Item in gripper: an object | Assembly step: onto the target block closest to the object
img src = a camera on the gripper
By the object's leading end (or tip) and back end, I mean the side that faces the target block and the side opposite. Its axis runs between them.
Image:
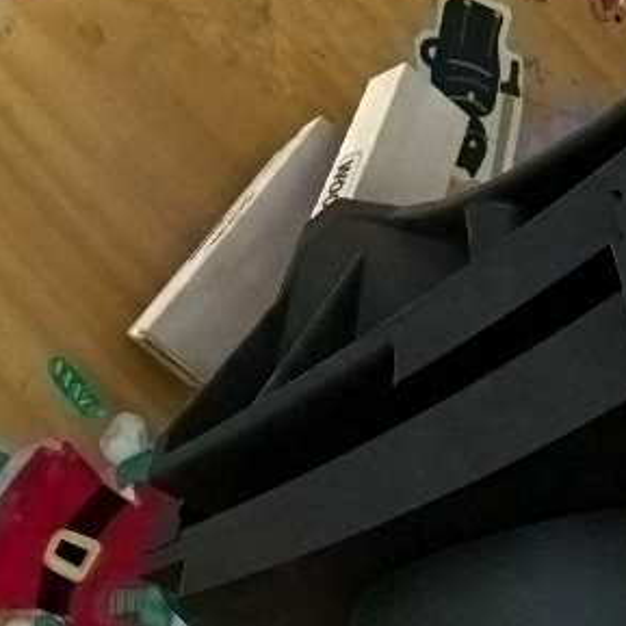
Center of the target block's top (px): (273, 248)
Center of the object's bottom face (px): (356, 223)
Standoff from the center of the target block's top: 20.8 mm
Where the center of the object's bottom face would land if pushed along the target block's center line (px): (326, 233)

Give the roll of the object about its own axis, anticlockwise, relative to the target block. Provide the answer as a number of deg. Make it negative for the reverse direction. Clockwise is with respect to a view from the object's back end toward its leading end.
9.7

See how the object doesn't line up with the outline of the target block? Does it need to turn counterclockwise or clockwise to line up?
clockwise

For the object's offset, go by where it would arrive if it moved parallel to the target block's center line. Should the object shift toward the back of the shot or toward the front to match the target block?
Toward the front

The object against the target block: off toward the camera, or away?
away

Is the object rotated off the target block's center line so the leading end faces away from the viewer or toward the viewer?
Toward

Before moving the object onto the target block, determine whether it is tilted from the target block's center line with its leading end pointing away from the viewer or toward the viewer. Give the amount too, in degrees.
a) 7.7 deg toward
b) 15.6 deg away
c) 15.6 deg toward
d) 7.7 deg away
c
